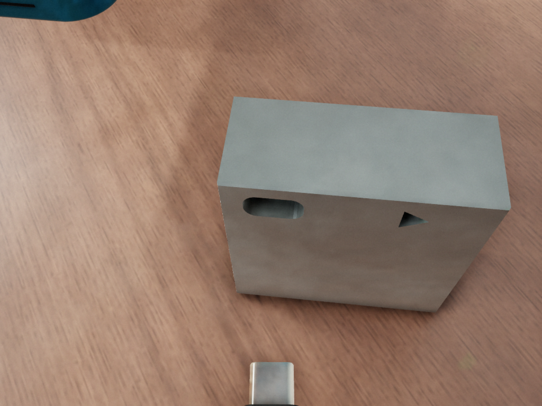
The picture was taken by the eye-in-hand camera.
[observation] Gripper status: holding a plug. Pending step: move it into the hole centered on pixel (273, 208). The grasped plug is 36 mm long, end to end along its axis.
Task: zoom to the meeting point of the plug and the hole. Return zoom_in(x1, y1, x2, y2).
zoom_in(130, 90, 430, 390)
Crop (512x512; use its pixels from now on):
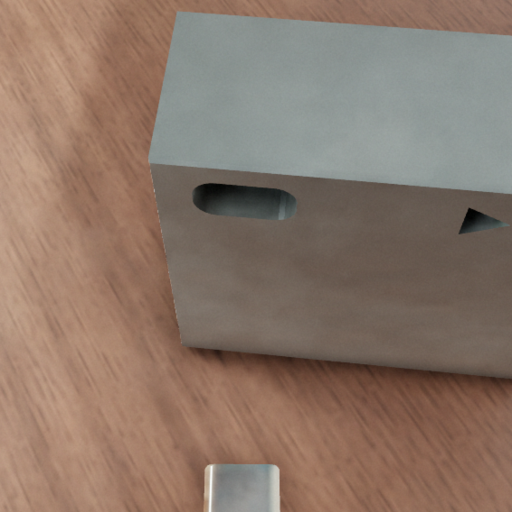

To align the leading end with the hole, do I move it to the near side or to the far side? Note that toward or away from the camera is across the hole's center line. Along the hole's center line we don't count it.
near side

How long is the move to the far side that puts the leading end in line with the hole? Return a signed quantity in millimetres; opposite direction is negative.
-14

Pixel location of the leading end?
[242, 466]

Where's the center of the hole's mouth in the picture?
[244, 202]

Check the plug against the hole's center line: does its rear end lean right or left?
right

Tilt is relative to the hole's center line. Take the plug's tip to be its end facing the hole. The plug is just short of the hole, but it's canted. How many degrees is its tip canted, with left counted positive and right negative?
+6°

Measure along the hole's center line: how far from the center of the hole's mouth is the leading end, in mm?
26 mm

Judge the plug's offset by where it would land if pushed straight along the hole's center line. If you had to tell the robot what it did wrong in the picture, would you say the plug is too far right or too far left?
I'd say it's too far right.

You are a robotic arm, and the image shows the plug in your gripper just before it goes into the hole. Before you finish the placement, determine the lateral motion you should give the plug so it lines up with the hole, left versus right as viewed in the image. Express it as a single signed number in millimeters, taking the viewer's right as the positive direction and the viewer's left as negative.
-3 mm

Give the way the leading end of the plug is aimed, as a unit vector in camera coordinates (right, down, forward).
[0.01, -0.85, 0.53]

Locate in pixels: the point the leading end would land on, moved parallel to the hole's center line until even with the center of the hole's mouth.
[264, 261]

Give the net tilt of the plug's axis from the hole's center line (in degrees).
6 deg
